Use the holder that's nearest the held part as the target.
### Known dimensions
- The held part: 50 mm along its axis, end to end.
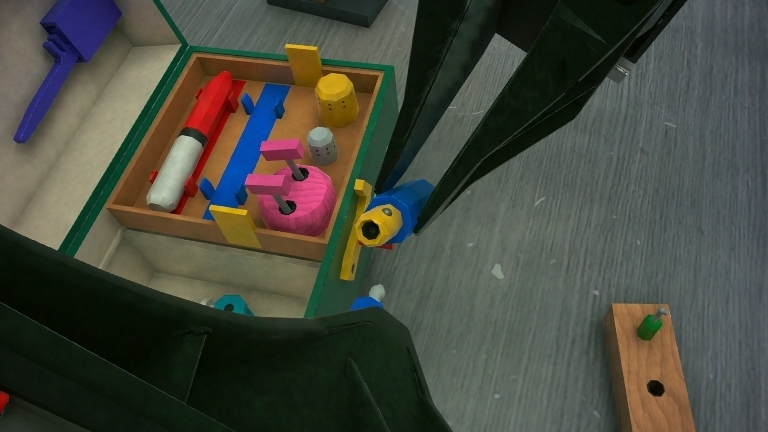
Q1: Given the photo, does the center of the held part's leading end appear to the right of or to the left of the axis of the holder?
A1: right
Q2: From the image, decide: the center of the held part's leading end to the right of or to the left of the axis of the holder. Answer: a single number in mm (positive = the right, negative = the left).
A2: 9.1
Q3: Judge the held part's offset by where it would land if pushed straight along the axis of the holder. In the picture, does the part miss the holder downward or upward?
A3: It misses downward in the picture.
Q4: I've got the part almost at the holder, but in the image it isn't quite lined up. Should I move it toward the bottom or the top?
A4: top
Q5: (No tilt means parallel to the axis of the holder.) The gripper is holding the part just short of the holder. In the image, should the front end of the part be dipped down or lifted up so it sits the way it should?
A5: down
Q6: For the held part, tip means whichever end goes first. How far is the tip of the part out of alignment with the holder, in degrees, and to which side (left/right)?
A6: 7 degrees, left
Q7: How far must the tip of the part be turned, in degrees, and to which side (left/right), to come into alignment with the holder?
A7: 7 degrees, right
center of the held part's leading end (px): (380,286)
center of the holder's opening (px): (368,231)
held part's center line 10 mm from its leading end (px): (373,301)
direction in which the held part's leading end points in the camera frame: [0.20, -0.29, 0.94]
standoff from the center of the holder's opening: 15.0 mm
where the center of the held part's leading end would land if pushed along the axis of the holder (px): (395,270)
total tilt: 8 degrees
